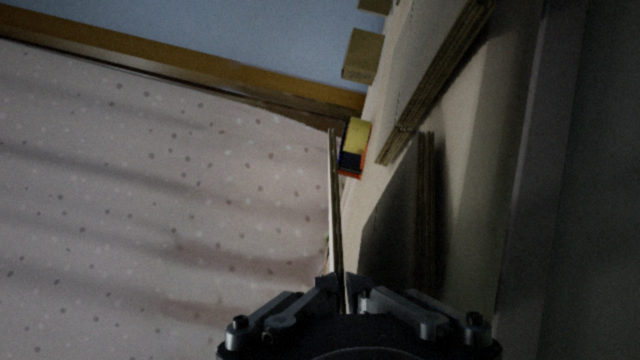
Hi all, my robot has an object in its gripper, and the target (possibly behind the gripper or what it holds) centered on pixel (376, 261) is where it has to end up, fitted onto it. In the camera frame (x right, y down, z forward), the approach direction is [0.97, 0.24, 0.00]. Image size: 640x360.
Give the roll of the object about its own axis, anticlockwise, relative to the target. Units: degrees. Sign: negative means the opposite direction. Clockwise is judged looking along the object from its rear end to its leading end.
2.5

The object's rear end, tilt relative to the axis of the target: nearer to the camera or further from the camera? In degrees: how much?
4.2° further

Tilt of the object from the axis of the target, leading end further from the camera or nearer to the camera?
Nearer

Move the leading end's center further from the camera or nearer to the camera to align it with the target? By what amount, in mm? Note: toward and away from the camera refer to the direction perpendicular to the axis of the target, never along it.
Can't tell exactly from this view: probably between 5.0 mm further and 24.0 mm further. I'd look again from closer, or from another side.

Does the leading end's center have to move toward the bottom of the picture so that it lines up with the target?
No

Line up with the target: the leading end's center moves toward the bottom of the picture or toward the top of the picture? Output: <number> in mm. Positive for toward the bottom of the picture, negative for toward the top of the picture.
-17.6

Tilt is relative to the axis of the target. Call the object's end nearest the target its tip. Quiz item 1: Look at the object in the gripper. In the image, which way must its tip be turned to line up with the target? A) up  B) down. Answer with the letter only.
B

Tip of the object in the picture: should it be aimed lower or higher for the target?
lower
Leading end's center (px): (338, 270)
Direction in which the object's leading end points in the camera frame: [1.00, -0.02, -0.01]
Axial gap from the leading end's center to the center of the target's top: 37.1 mm
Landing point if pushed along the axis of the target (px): (375, 279)
